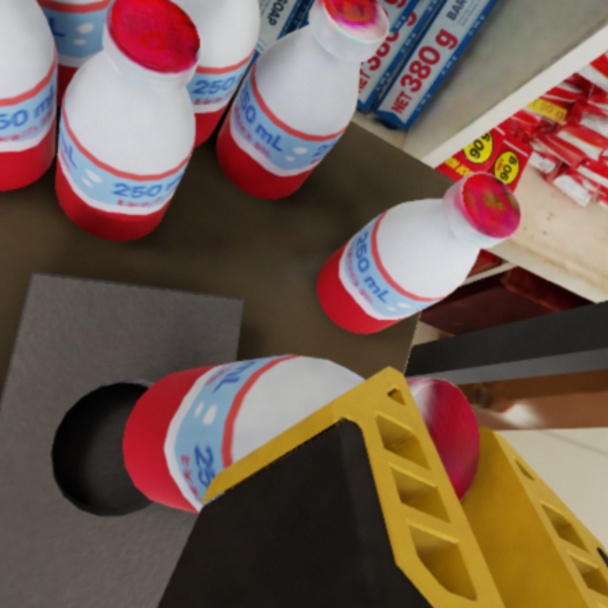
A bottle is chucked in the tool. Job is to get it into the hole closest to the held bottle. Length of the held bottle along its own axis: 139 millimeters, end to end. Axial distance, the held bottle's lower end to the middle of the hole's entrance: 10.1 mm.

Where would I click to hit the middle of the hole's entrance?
(123, 445)
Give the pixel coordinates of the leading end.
(183, 435)
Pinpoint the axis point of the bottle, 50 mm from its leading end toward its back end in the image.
(246, 437)
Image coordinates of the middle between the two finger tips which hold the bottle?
(419, 411)
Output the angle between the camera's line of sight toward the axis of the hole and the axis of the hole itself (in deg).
5 deg
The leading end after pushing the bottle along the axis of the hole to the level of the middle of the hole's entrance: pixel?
(179, 435)
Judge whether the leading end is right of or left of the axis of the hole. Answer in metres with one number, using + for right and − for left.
0.0189
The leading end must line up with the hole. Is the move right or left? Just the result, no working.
Left
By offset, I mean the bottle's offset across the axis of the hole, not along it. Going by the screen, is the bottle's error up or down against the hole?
The error is up on the screen.
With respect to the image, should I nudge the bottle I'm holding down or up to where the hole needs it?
down
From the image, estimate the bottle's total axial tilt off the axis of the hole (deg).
13 deg
